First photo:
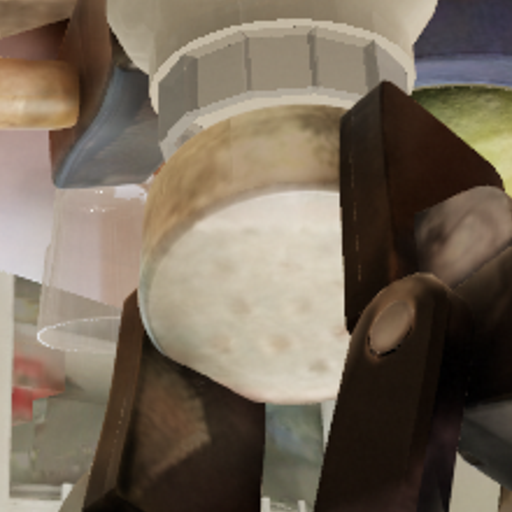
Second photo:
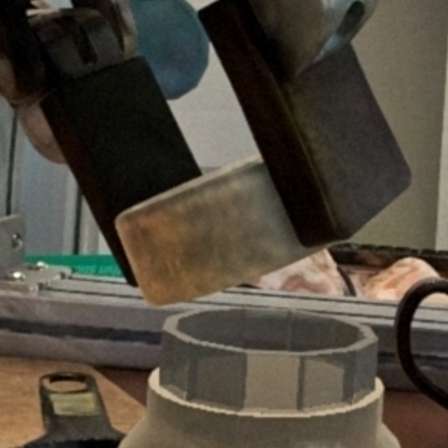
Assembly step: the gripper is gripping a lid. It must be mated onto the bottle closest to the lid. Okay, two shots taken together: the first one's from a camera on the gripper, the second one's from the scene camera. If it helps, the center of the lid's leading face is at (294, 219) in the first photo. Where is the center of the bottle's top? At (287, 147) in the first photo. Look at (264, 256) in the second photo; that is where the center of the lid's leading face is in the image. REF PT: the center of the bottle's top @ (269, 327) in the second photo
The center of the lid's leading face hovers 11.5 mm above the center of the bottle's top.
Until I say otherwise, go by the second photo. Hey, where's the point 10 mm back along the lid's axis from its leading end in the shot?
(242, 200)
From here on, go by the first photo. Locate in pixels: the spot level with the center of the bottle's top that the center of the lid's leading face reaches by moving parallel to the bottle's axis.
(288, 142)
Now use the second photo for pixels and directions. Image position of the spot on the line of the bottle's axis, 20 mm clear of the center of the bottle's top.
(277, 205)
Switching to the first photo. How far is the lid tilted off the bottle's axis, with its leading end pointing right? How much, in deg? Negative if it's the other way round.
0
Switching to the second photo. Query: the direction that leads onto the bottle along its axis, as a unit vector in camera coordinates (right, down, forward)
[-0.06, 1.00, -0.01]
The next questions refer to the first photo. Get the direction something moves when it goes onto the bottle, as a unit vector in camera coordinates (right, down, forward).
[-0.08, -0.94, 0.34]
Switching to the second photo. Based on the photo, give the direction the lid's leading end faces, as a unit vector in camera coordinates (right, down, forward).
[0.36, 0.93, 0.02]
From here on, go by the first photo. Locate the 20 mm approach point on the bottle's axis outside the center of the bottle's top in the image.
(297, 283)
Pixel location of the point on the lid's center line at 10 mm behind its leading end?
(299, 274)
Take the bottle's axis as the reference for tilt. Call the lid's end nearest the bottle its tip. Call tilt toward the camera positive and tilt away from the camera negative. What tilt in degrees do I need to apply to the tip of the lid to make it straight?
+25°
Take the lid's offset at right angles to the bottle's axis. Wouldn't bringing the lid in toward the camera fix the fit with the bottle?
No
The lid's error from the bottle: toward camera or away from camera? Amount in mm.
Toward camera, 1.5 mm.
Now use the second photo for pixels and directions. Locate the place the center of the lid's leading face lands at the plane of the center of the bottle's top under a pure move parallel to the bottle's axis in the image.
(260, 326)
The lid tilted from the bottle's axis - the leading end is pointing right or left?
right
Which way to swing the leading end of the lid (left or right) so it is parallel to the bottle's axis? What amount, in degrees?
25 degrees left
